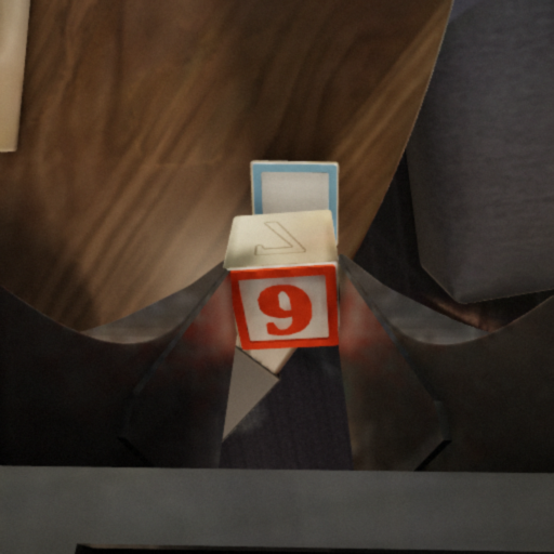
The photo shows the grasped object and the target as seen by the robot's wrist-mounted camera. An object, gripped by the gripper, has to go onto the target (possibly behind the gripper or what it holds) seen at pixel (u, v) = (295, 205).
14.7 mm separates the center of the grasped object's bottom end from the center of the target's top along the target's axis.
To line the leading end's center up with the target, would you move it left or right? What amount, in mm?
2.9 mm right

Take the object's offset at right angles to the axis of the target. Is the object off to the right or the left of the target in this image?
The left

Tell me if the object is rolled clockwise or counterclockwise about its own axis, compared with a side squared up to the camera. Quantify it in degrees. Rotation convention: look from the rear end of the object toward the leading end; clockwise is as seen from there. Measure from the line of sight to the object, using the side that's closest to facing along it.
6° counterclockwise

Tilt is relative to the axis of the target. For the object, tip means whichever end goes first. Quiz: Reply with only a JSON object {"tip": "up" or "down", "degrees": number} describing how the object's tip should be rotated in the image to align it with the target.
{"tip": "down", "degrees": 21}

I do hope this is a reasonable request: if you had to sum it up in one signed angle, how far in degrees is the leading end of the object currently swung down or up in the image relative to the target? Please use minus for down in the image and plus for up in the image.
+21°

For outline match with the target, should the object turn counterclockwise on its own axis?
No

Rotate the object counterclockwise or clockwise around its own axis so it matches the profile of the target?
Clockwise

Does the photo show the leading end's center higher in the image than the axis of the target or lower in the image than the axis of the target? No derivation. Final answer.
Lower

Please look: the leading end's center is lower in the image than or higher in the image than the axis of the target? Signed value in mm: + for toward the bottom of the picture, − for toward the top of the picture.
13.1
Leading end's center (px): [286, 252]
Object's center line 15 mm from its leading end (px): [285, 281]
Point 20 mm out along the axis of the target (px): [296, 214]
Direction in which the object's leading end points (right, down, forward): [0.03, -0.61, 0.79]
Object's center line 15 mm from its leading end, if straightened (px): [286, 264]
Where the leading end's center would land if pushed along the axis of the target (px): [286, 242]
